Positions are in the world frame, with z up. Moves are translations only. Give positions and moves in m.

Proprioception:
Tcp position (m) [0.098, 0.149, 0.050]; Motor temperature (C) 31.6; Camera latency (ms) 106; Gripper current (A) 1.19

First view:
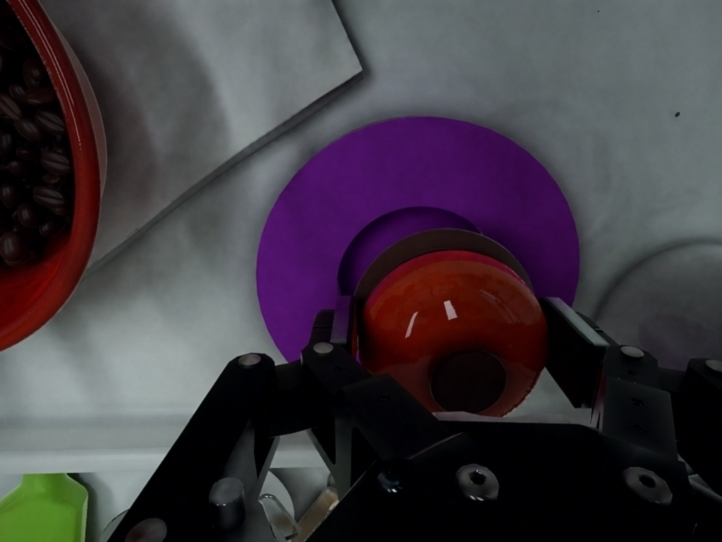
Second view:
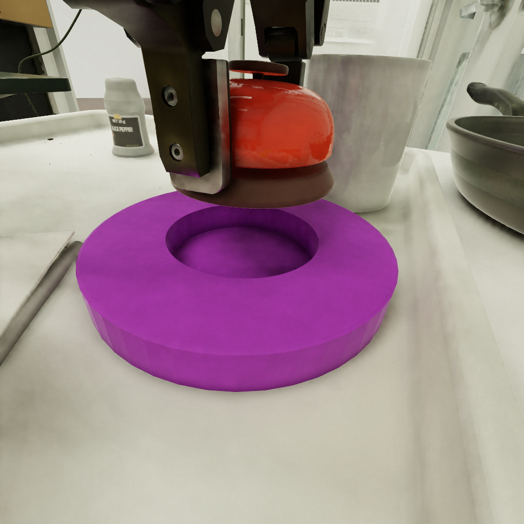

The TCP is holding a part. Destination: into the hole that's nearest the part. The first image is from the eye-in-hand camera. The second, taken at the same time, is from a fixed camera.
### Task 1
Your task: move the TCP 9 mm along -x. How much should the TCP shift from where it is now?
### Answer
[-0.009, 0.000, 0.000]
